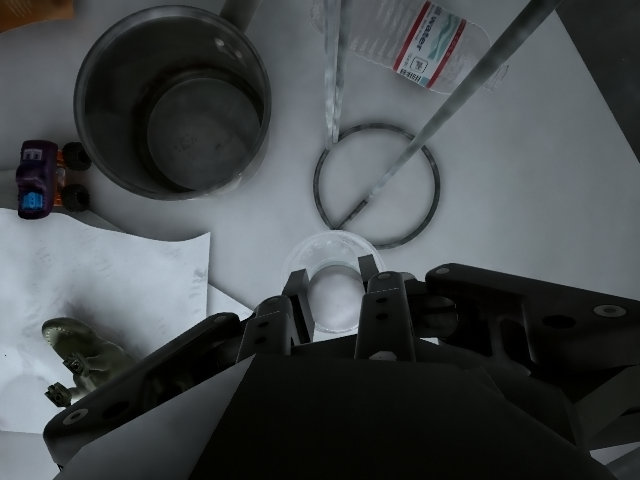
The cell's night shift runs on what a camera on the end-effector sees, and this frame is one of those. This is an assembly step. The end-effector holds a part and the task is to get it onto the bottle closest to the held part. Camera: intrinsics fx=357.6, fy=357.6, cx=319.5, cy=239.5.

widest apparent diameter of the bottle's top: 59 px
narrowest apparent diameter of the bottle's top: 57 px
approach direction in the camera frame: [0.00, 0.03, 1.00]
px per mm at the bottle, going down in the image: 2.1
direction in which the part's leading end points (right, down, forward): [0.03, -0.27, 0.96]
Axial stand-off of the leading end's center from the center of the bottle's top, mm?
Can't tell exactly from nearly end-on: roughly 8 to 26 mm. A look from the side would settle it.
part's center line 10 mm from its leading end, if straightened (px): (338, 296)
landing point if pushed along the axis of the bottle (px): (336, 290)
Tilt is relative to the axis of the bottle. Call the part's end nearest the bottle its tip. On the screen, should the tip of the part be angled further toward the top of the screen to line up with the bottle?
No
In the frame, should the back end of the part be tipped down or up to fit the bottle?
up
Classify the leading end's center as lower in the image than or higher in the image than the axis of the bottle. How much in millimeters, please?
lower, 0.4 mm
